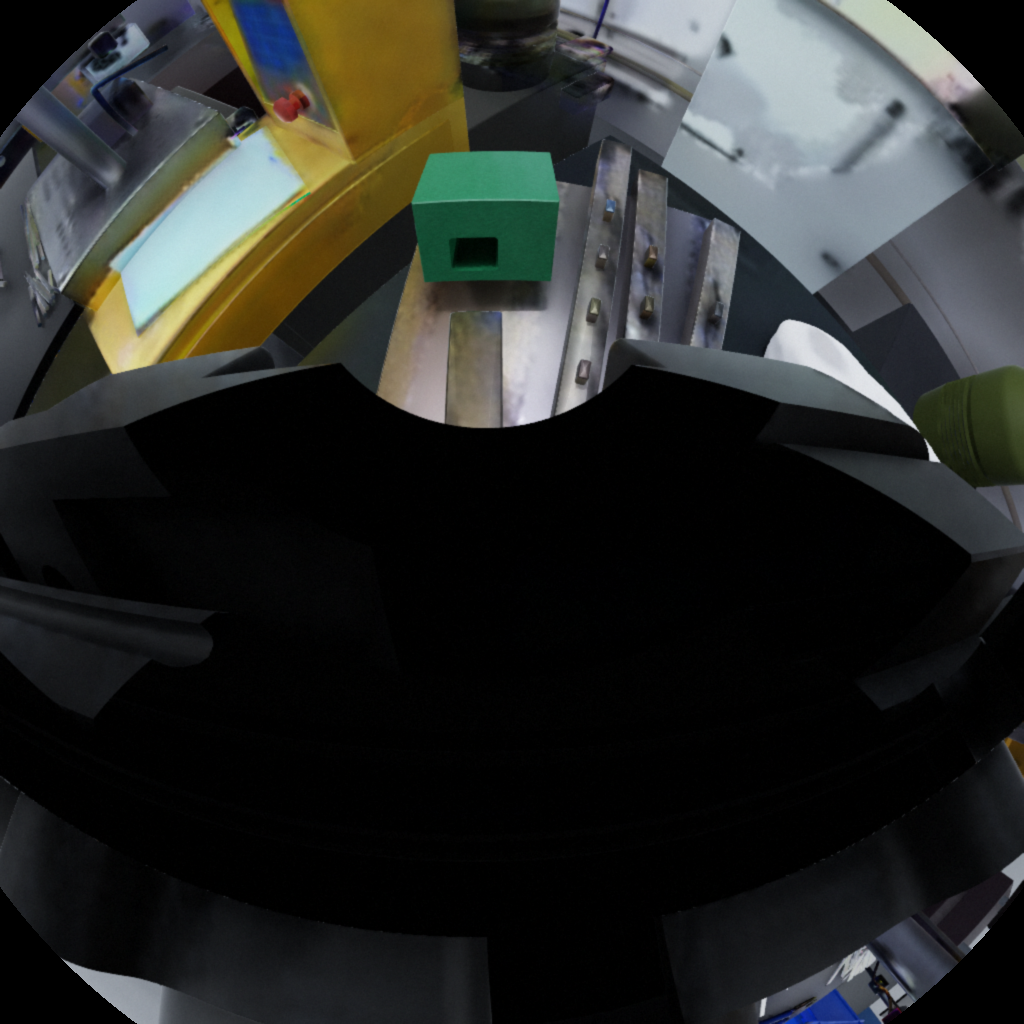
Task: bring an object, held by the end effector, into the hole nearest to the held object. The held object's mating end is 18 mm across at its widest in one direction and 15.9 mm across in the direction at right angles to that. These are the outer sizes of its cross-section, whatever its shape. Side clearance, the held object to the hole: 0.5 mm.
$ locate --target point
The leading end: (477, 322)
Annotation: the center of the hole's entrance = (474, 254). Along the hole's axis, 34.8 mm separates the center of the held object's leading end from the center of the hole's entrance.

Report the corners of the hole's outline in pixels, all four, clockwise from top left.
(448, 238), (497, 237), (498, 270), (452, 271)
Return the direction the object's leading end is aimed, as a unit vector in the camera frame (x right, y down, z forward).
[-0.01, -0.98, 0.18]
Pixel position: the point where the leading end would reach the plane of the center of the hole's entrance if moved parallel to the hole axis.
(481, 266)
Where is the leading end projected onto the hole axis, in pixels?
(468, 309)
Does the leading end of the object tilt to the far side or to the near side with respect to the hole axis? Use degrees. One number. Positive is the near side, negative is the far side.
11
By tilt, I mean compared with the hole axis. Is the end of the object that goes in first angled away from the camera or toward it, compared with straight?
toward
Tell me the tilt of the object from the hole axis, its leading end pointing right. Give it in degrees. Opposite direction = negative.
-2
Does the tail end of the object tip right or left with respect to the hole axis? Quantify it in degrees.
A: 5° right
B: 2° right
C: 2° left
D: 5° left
B
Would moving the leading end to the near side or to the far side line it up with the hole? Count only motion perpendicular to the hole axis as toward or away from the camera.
Near side
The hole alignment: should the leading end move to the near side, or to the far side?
Near side
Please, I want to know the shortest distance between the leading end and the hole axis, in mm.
6.8
